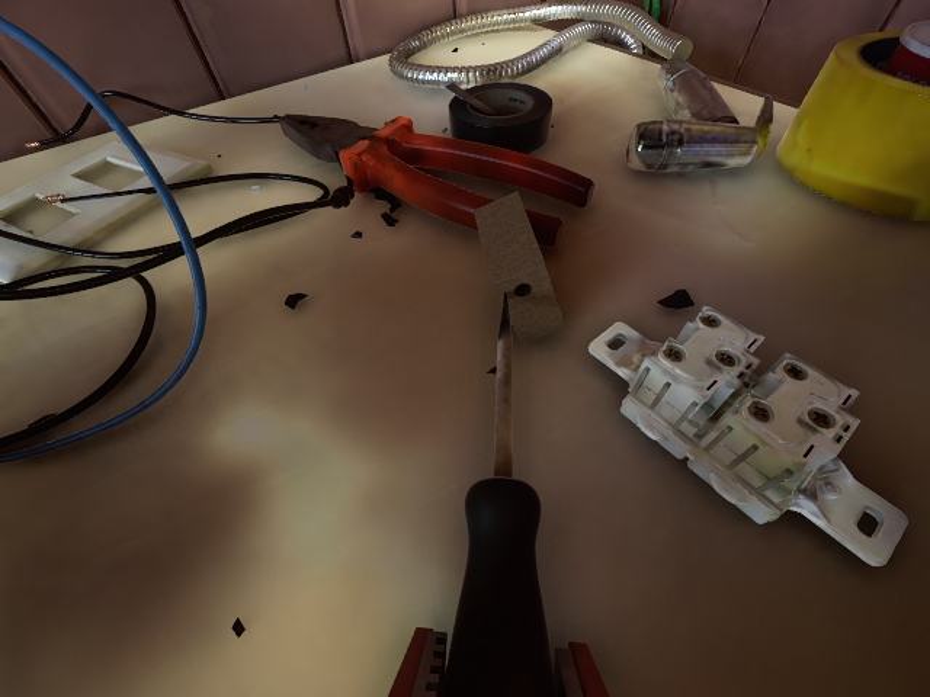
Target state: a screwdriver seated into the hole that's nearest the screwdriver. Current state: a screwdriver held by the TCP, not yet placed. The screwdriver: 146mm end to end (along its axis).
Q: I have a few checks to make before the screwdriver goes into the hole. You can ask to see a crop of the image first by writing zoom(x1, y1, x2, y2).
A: zoom(420, 230, 570, 380)
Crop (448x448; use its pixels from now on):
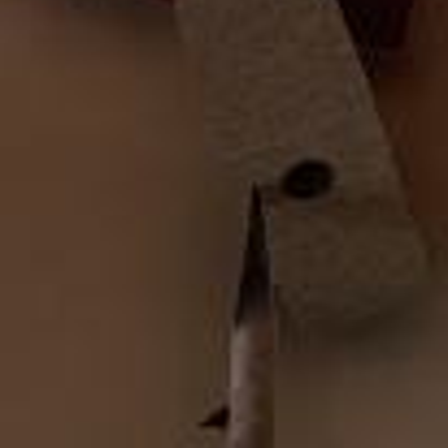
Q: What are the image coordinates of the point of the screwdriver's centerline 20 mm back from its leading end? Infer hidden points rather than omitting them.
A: (254,336)
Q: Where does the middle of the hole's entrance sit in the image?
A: (308,180)
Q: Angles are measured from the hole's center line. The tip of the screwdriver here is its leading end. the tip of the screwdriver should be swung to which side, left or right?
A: left
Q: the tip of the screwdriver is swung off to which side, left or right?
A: right
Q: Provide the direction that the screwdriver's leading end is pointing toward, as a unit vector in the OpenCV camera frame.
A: [0.07, -0.81, 0.58]
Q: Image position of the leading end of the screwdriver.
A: (257,194)
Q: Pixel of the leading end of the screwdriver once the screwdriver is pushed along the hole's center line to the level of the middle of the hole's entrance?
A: (256,189)
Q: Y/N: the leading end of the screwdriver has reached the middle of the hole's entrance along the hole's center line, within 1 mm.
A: Yes
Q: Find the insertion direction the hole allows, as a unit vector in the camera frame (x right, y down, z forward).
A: [-0.13, -0.79, 0.61]
